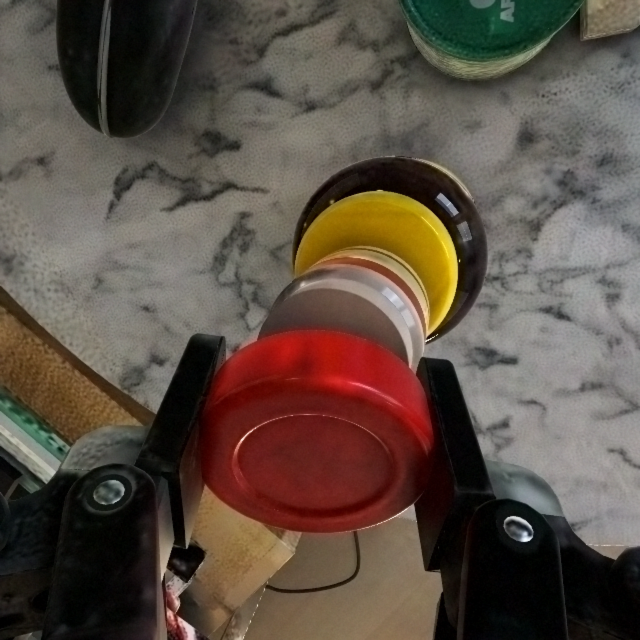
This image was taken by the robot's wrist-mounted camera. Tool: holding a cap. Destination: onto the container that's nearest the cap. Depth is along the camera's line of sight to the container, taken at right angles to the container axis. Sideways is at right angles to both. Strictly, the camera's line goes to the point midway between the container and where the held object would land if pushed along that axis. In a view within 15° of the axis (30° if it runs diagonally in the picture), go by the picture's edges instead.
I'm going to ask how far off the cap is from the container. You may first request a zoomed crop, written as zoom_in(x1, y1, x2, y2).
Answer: zoom_in(160, 250, 510, 600)
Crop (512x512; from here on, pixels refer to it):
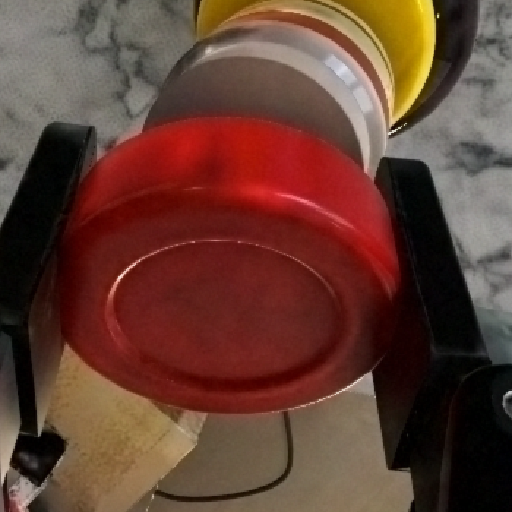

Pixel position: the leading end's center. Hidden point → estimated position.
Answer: [230, 240]

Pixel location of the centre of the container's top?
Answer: [247, 168]

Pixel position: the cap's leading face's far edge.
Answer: [165, 325]

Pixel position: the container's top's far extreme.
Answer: [196, 255]

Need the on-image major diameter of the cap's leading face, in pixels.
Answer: 321 px

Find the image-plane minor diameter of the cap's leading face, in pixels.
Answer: 220 px

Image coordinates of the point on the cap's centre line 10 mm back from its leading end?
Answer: [225, 299]

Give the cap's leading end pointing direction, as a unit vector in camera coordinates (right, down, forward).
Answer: [0.05, -0.61, 0.79]

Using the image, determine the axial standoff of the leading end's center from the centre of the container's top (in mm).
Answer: 27.4 mm

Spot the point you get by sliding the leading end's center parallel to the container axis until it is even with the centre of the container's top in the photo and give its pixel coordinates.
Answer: [269, 169]

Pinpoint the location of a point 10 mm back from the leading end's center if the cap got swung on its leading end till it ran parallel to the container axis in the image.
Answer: [210, 276]

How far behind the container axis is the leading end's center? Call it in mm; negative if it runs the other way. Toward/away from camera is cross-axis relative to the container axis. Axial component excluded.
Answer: -1.8

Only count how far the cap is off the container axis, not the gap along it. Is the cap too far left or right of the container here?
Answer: right

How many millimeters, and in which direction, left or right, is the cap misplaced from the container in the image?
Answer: 3.3 mm, right

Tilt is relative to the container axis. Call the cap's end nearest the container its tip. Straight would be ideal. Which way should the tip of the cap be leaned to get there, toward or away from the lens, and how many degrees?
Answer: Away from the lens, 14°

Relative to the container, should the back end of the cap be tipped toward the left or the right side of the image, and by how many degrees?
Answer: Toward the left side, 18 degrees

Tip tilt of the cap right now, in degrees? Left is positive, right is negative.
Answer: +18°

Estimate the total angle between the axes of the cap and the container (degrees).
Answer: 23°
